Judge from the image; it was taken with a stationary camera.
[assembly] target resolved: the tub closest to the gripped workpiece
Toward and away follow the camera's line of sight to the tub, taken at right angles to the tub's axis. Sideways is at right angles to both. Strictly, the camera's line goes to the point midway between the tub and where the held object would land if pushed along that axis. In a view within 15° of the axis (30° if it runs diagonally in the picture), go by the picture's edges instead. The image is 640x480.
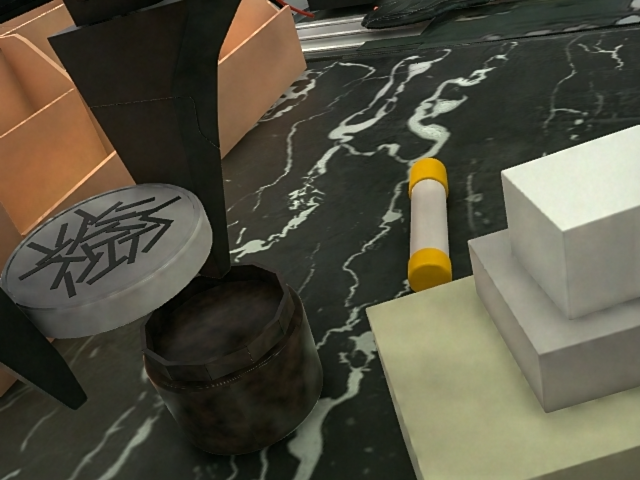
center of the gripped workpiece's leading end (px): (115, 266)
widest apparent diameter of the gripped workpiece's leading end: 213 px
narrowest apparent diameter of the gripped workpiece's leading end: 104 px
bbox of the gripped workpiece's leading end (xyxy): [15, 207, 213, 340]
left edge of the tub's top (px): (139, 346)
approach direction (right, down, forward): [0.26, 0.81, 0.53]
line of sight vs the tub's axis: 56°
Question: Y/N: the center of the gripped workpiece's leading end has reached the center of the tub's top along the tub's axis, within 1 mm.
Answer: no
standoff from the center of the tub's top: 26.5 mm
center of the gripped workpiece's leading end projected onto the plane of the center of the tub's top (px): (159, 348)
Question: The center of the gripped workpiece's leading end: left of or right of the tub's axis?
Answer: left
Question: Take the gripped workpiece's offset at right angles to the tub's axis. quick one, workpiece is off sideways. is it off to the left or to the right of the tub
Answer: to the left
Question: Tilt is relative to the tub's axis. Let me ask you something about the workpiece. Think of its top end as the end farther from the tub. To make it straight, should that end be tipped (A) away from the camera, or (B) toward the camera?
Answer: A
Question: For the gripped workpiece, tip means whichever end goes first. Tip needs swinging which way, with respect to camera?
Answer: Toward the camera.
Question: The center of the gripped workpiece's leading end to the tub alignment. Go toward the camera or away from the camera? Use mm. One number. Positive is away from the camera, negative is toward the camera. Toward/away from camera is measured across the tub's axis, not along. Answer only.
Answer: 4.9
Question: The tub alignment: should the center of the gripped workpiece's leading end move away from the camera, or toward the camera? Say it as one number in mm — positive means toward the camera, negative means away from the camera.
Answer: -4.9
